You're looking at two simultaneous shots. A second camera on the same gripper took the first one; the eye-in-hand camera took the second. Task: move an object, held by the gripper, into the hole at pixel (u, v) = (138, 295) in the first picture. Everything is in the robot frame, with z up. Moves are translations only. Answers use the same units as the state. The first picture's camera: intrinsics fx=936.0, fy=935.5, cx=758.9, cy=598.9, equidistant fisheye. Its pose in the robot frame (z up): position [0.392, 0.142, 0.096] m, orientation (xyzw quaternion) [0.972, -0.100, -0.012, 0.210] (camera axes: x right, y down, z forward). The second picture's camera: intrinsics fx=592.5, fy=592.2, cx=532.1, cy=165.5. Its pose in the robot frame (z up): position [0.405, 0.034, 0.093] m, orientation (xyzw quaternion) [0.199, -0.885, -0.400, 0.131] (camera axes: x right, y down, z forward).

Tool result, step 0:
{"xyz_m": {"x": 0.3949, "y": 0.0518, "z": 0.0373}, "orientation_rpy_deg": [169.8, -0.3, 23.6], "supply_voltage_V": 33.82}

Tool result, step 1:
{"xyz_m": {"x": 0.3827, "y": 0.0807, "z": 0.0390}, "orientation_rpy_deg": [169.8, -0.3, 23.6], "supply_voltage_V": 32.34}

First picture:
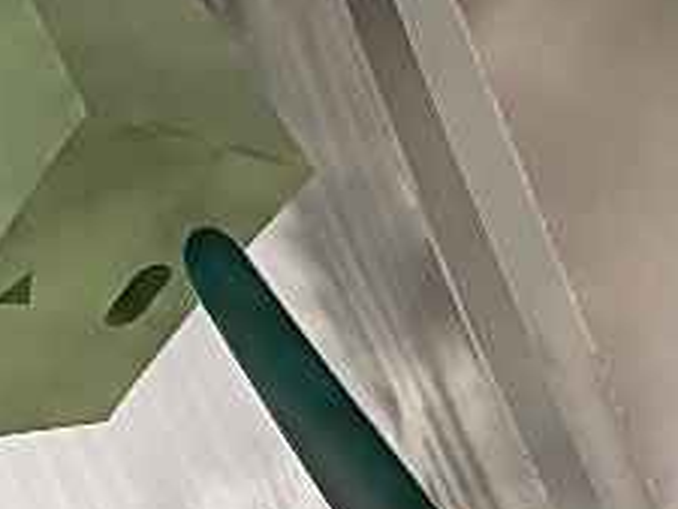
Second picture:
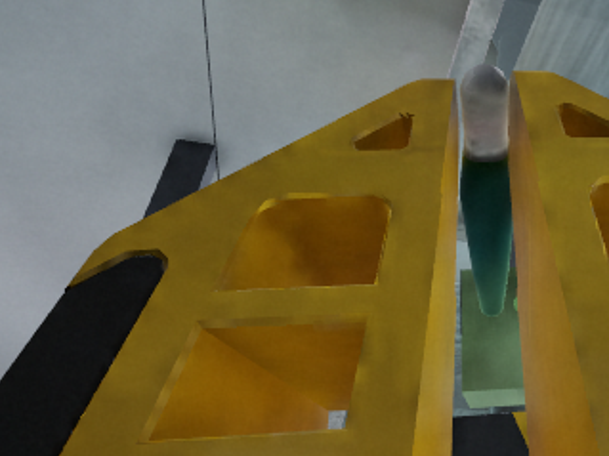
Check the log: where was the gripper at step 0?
{"x": 0.3949, "y": 0.0518, "z": 0.0373}
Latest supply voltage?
32.34 V
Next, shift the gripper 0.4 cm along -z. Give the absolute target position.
{"x": 0.3827, "y": 0.0807, "z": 0.0350}
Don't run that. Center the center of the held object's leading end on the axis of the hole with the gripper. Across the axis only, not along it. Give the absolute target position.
{"x": 0.3745, "y": 0.0763, "z": 0.0372}
